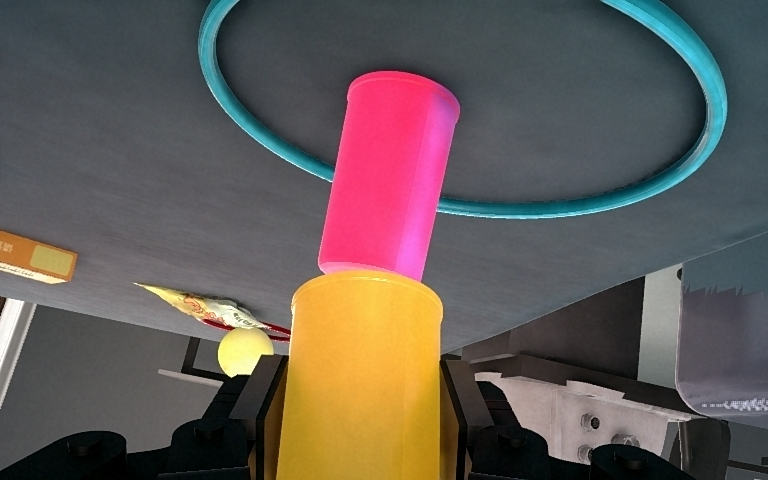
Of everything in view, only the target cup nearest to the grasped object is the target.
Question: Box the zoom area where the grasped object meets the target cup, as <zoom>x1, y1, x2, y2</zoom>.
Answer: <zoom>160, 100, 540, 480</zoom>
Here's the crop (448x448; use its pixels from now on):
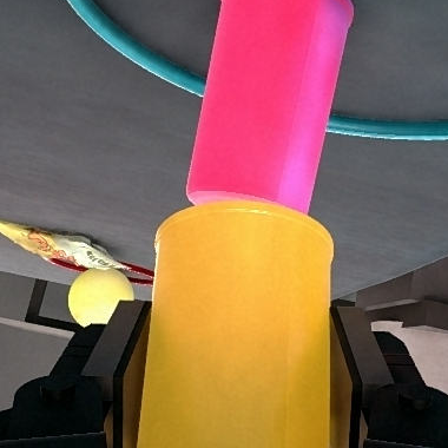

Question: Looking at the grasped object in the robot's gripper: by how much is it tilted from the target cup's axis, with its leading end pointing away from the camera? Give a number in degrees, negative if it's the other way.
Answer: 18

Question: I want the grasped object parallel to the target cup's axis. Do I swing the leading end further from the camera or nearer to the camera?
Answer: nearer

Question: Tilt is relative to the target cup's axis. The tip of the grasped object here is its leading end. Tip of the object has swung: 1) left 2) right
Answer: 1

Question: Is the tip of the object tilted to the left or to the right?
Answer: The tip is tilted to the left.

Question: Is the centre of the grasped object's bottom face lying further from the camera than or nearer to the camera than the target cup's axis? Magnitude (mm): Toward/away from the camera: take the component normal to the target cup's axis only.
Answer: nearer, 11.7 mm

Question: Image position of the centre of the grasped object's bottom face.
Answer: (244, 245)

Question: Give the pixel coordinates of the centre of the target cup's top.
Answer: (245, 211)

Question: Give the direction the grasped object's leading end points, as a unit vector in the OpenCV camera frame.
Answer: [0.04, -0.83, 0.55]

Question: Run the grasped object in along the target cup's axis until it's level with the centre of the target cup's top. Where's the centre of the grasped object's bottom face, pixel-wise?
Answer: (253, 201)

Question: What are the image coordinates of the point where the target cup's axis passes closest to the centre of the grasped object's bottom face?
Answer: (236, 253)

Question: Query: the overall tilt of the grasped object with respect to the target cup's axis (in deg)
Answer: 19 degrees
